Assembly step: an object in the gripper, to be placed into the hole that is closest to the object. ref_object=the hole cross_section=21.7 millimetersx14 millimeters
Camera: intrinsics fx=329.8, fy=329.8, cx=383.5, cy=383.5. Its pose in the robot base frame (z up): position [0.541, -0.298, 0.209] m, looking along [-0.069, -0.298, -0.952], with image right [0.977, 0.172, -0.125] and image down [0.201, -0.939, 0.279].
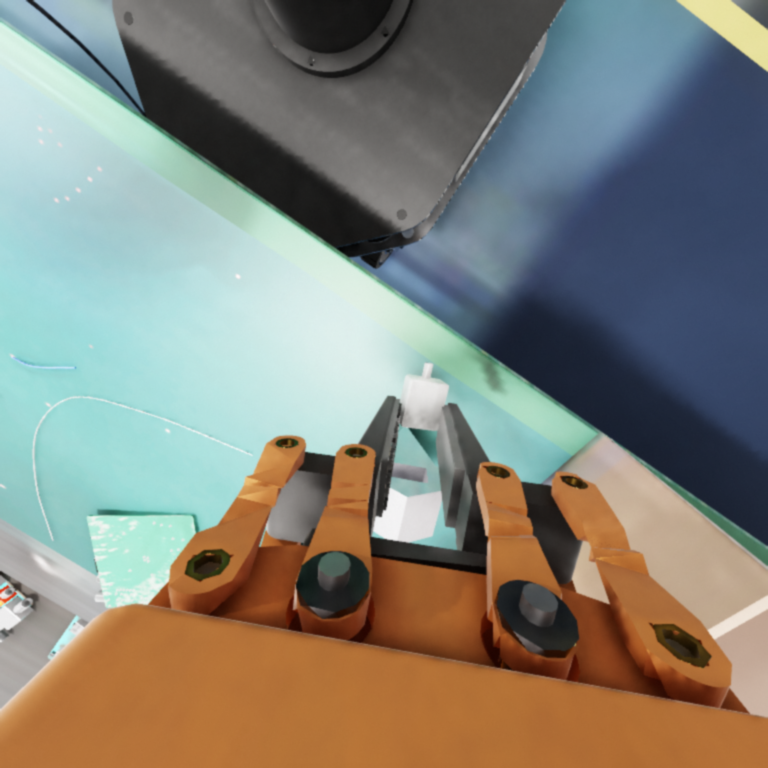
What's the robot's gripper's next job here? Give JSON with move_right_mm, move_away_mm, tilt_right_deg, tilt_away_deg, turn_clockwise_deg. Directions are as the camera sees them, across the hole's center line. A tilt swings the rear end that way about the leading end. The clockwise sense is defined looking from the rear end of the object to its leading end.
{"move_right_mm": 0.2, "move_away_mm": 3.0, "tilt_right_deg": -1, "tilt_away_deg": -5, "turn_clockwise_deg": 13}
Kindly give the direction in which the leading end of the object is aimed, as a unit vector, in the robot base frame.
[-0.01, -1.00, 0.09]
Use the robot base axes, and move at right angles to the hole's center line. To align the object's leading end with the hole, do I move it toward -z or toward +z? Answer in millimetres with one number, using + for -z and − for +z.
3.0
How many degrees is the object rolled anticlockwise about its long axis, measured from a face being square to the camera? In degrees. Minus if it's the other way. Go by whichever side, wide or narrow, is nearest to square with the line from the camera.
20
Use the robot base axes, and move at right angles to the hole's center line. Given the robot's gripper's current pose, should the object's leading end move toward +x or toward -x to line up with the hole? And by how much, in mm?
+x, 0.4 mm
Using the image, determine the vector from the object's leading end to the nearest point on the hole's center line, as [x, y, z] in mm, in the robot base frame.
[0.4, 0.0, -3.0]
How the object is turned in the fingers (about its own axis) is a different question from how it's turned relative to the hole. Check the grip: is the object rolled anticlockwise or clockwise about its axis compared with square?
Anticlockwise
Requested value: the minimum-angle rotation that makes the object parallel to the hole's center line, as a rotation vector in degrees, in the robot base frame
[5, 0, 1]
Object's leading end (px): [416, 425]
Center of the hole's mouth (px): [406, 471]
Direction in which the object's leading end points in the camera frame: [-0.20, 0.96, 0.22]
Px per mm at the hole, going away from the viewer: 1.0
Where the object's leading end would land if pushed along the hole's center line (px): [405, 474]
